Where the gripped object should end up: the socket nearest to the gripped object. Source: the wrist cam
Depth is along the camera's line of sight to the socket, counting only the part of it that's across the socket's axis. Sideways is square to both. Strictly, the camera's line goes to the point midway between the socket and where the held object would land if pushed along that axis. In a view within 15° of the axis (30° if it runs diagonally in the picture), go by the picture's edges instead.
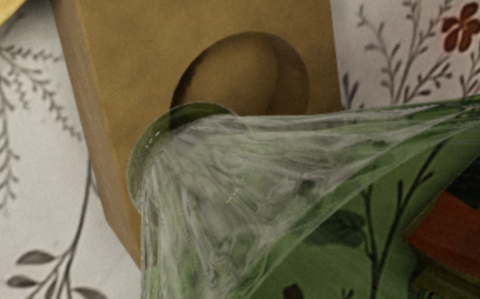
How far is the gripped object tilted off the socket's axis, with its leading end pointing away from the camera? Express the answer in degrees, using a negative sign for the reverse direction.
0

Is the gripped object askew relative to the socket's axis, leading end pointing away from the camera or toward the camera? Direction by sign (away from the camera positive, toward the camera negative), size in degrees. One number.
0

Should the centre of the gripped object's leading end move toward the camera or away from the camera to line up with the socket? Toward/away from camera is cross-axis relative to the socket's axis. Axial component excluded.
away

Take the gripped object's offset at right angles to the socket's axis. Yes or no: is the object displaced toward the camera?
Yes

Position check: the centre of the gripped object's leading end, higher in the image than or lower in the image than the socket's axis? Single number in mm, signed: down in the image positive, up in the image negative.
17.2

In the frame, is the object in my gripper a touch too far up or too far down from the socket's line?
down
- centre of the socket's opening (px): (241, 107)
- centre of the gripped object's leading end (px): (189, 164)
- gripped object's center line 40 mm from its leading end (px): (293, 268)
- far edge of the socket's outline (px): (286, 148)
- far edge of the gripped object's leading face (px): (230, 198)
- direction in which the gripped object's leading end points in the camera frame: [-0.33, -0.27, 0.91]
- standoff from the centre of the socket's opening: 5.3 mm
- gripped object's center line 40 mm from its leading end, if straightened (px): (293, 269)
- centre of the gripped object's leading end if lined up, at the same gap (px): (253, 116)
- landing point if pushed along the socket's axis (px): (178, 153)
